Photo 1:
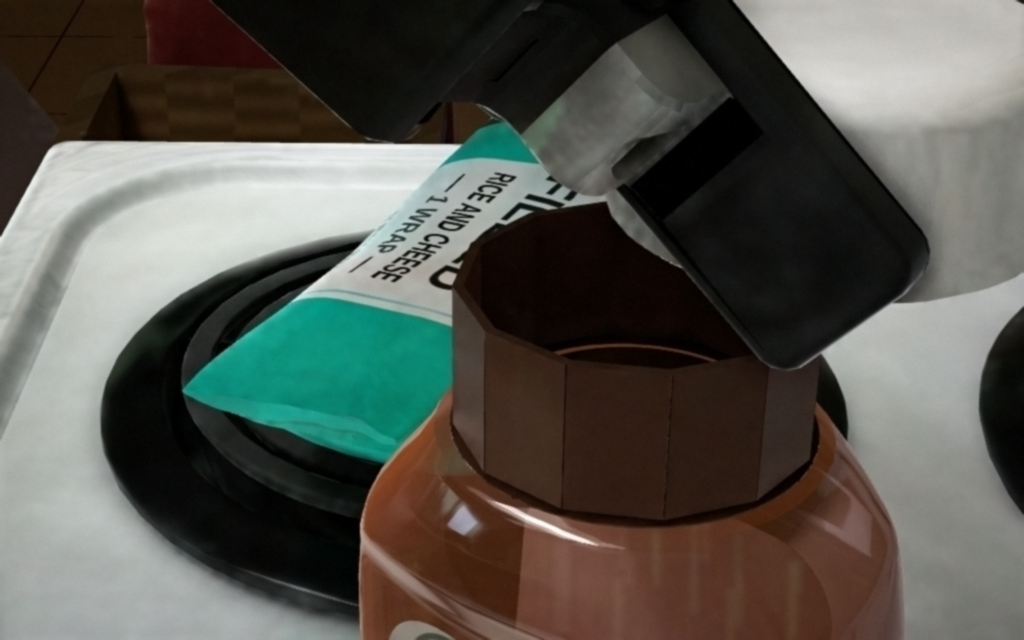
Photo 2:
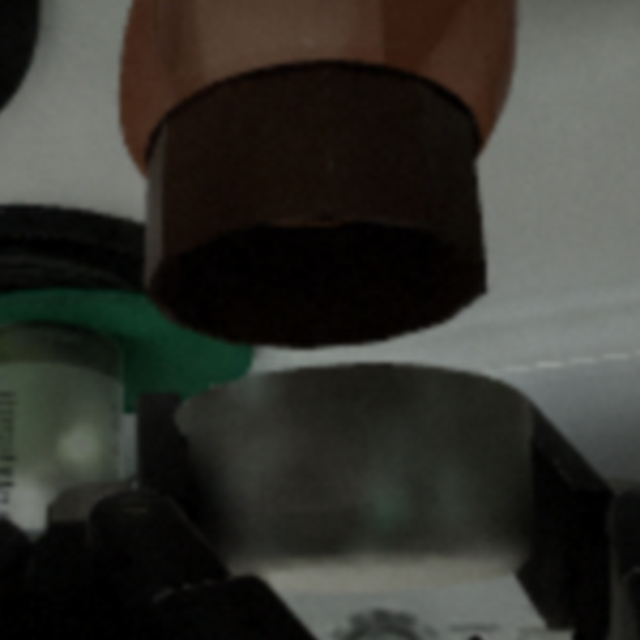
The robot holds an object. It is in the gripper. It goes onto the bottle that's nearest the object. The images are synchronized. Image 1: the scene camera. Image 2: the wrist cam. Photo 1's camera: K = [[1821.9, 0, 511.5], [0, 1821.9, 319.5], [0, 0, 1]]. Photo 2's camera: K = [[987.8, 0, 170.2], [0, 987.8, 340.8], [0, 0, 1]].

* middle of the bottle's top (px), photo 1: [641, 278]
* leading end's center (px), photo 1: [826, 203]
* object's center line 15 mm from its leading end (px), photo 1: [838, 88]
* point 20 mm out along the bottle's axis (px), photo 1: [649, 133]
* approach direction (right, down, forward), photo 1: [-0.01, 0.87, 0.48]
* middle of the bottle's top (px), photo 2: [314, 293]
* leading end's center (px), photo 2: [345, 418]
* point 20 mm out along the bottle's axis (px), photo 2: [318, 431]
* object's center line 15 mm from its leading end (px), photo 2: [351, 514]
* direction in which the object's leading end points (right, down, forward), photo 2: [0.01, -0.94, 0.35]
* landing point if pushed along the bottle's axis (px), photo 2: [342, 345]
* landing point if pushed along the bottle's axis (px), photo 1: [817, 291]
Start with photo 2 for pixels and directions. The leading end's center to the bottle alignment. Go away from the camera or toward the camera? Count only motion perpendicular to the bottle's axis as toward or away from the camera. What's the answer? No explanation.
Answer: toward
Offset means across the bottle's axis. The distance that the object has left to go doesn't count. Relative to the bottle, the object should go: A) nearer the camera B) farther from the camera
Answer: A
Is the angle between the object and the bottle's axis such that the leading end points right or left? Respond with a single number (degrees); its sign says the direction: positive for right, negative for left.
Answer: -1
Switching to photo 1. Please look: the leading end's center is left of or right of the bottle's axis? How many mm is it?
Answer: right, 22.1 mm
